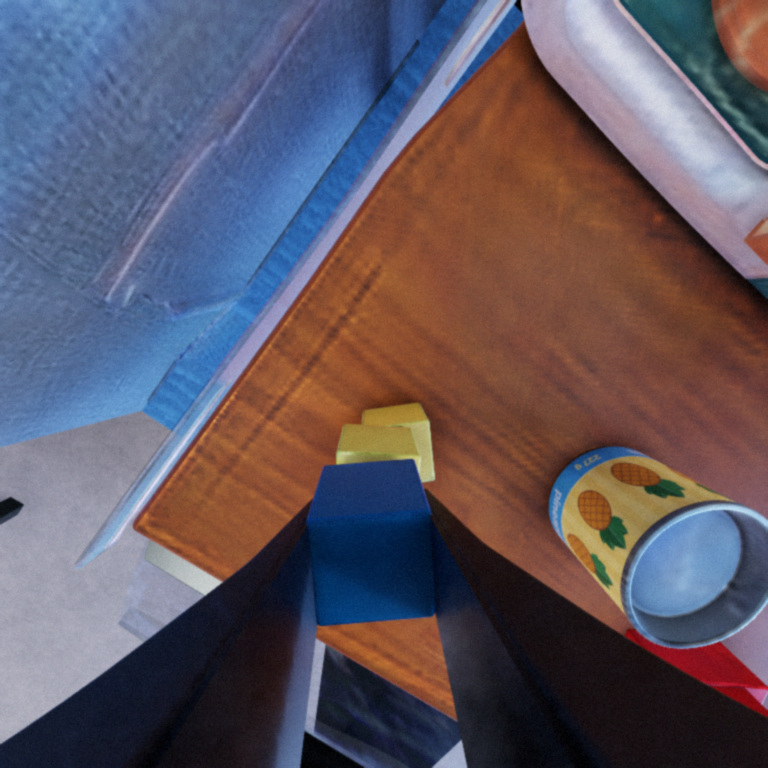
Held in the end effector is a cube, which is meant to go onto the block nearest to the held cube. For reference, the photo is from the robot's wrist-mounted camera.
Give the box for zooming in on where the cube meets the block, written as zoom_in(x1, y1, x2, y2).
zoom_in(260, 400, 480, 620)
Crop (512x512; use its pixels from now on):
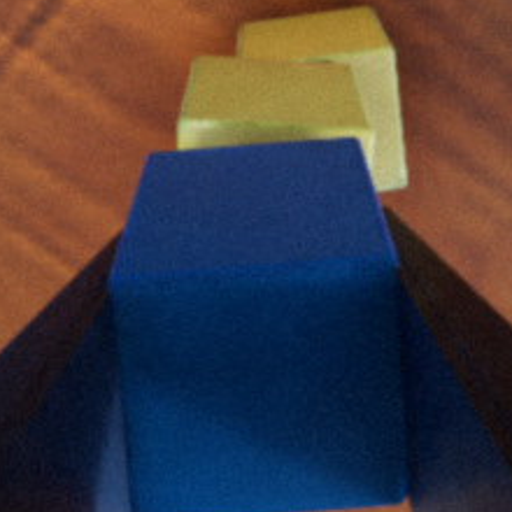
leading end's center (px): (260, 242)
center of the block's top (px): (272, 219)
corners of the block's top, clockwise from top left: (176, 120), (376, 125), (362, 312), (173, 309)
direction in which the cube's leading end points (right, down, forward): [-0.04, -0.20, 0.98]
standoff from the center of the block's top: 9 mm
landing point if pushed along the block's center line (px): (260, 208)
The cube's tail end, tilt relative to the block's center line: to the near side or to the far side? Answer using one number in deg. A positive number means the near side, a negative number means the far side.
1
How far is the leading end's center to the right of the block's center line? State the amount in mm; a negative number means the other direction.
-2
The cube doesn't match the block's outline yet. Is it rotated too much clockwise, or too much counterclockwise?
It's rotated too much counterclockwise.
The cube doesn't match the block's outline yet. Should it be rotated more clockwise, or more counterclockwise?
It should be rotated more clockwise.
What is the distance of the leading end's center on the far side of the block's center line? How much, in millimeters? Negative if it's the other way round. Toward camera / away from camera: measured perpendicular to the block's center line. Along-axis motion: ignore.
-2
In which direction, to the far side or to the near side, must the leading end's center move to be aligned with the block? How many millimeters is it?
far side, 2 mm
